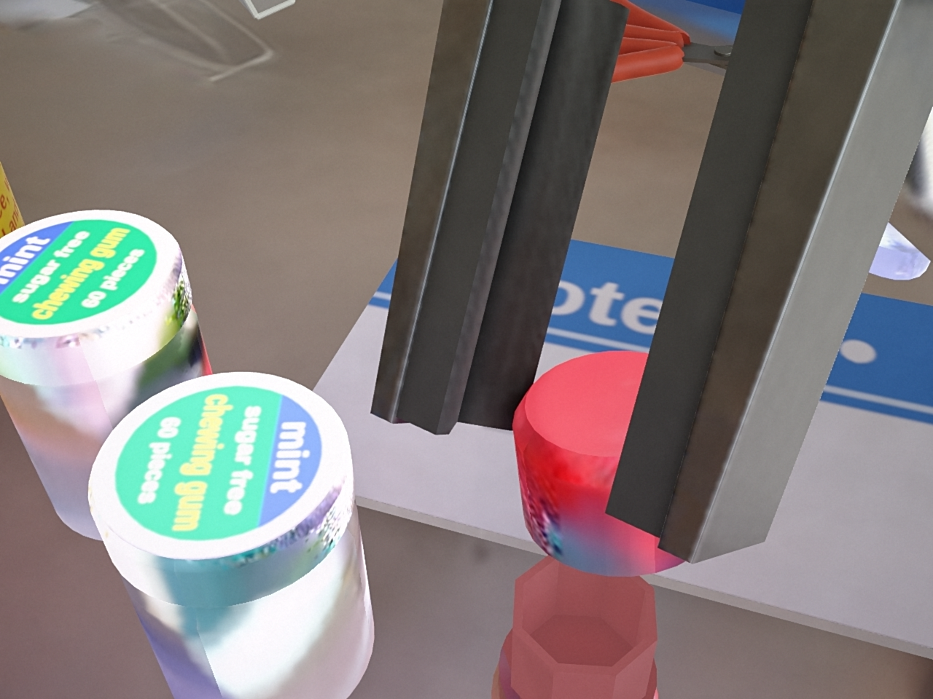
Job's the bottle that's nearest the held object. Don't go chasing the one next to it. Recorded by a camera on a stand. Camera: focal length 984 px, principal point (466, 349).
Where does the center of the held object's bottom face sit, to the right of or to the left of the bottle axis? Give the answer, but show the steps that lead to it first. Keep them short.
Leading end at (621, 507), bottle at (584, 608)
Gap along the axis ≈ 18.5 mm
Pushed straight on, it lands at (610, 579)
Its miss has a component of 22.3 px right
Scale that way ≈ 6.41 px/mm
Offset = 22.3 / 6.41 = 3.5 mm
Answer: Right

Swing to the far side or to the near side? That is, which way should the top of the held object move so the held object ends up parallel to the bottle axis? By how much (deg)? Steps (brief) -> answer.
Leading end at (621, 507)
20 mm back along its center line: (615, 396)
If it were straight, that would be at (634, 413)
The difference has a component of 16.8 px to the far side
At about 5.26 px/mm, that's 16.8 / 5.26 = 3.2 mm
Its top leans asin(3.2 / 20) = 9° that way, so its leading end points to the near side
Answer: 9 degrees to the near side

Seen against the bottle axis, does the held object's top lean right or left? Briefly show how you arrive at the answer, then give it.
Leading end at (621, 507)
20 mm back along its center line: (615, 396)
If it were straight, that would be at (634, 413)
The difference has a component of 21.4 px left
At about 7.5 px/mm, that's 21.4 / 7.5 = 2.9 mm
Its top leans asin(2.9 / 20) = 8° that way, so its leading end points right
Answer: Left

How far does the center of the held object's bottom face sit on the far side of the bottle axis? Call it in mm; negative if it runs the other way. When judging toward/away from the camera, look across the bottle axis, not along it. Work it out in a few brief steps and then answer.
Leading end at (621, 507), bottle at (584, 608)
Gap along the axis ≈ 18.5 mm
Pushed straight on, it lands at (610, 579)
Its miss has a component of 33.5 px to the far side
Scale that way ≈ 5.38 px/mm
Offset = 33.5 / 5.38 = 6.2 mm
Answer: 6.2

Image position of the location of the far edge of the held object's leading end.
(630, 446)

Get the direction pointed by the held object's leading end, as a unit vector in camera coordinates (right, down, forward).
[0.12, 0.84, 0.52]

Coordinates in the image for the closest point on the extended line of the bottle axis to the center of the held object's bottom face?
(592, 537)
